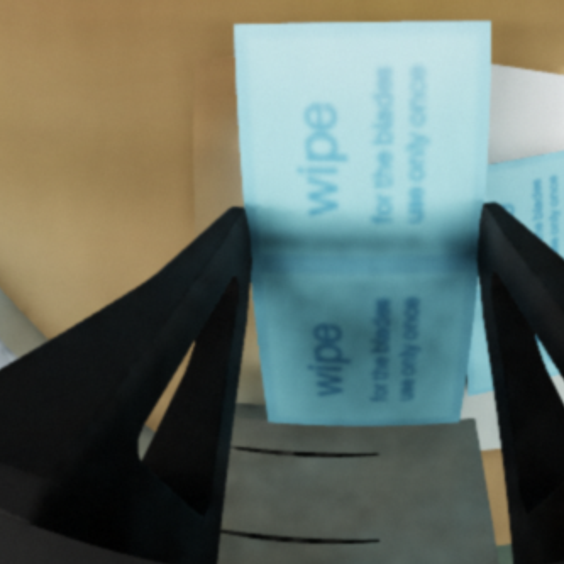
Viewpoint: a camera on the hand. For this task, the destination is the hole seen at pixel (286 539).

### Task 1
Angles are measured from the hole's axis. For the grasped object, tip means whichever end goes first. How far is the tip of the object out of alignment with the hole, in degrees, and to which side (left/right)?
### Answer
2 degrees, left
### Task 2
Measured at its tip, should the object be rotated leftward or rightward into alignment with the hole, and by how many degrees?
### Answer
Rightward, 2°
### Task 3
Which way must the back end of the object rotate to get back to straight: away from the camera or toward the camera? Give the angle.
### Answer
Toward the camera, 10°
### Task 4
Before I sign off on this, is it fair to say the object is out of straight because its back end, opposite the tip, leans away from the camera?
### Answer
Yes
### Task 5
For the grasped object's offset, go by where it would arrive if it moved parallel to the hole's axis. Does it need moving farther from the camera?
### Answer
No.
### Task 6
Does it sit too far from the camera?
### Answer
Yes.
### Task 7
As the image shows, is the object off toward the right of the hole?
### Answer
Yes
